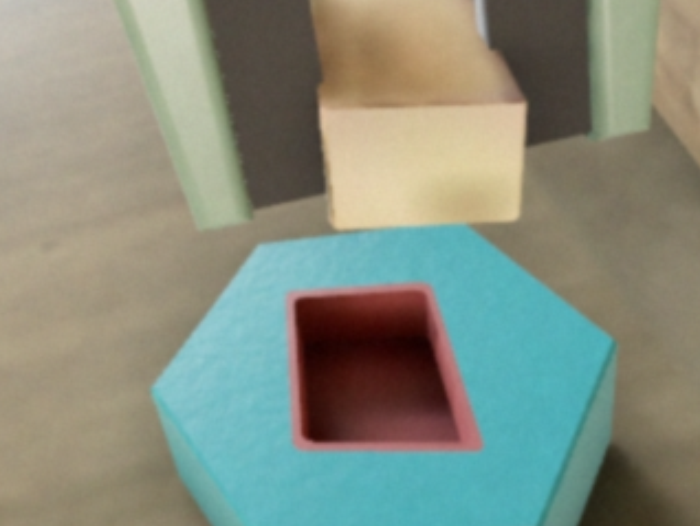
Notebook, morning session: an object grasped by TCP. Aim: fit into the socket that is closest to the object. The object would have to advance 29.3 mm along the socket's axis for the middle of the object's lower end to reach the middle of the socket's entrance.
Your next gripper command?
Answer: Move the object 5.4 mm left and 2.3 mm away from the camera. Then push it straight in.

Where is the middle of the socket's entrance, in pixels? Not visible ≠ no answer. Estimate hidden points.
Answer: (375, 363)

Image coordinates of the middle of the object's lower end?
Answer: (410, 156)

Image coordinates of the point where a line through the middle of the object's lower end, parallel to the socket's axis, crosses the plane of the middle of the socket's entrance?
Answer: (429, 376)

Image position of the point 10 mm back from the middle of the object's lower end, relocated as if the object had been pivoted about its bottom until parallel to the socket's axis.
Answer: (401, 60)

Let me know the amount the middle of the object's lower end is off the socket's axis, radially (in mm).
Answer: 5.9 mm
